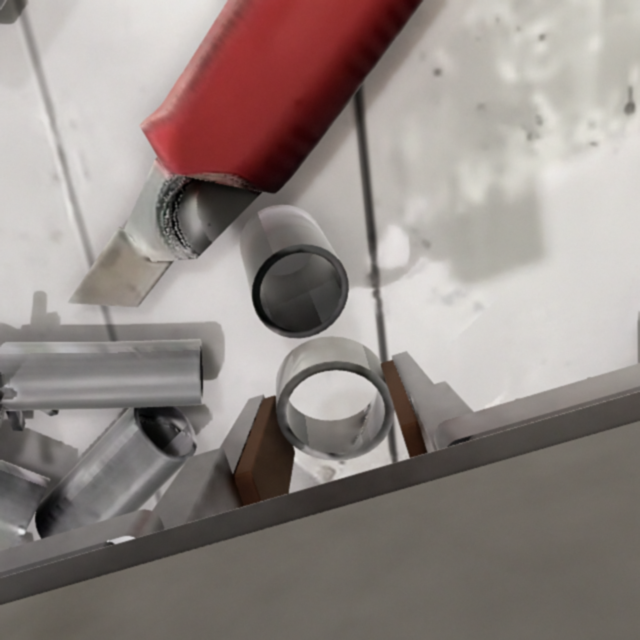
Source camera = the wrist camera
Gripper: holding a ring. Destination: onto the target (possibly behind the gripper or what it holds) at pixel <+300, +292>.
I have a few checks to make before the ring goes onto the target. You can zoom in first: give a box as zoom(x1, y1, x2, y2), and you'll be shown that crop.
zoom(150, 150, 460, 460)
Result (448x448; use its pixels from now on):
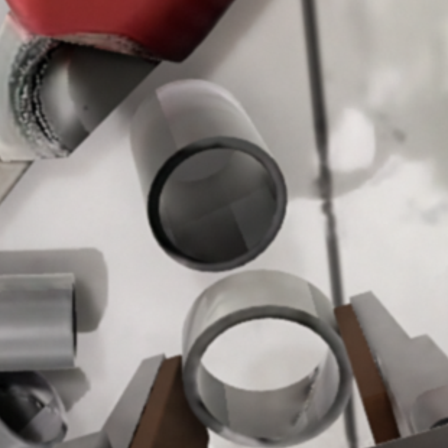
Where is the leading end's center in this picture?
(261, 335)
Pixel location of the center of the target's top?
(217, 206)
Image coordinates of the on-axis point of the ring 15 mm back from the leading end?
(268, 378)
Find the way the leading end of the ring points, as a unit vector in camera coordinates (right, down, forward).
[-0.05, -0.35, 0.94]
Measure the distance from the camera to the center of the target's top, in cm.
16.3 cm
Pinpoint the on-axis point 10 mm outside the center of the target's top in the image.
(223, 227)
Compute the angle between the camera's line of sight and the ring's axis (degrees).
26°
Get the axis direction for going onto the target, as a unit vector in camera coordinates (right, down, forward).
[-0.12, -0.39, 0.91]
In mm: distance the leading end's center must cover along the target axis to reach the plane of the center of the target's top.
17 mm
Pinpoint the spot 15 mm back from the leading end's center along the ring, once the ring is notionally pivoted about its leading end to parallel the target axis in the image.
(275, 382)
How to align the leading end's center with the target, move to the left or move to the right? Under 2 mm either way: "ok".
ok
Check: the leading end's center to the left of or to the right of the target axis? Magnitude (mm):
right, 1 mm
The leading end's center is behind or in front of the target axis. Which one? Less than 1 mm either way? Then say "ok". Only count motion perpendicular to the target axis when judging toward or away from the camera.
behind
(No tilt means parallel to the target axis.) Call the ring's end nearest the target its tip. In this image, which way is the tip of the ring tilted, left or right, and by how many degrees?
Right, 4 degrees
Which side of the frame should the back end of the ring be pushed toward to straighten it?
Right
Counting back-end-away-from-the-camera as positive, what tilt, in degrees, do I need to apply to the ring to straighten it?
4 degrees
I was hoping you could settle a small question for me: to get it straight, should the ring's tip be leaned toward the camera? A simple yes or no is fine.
Yes
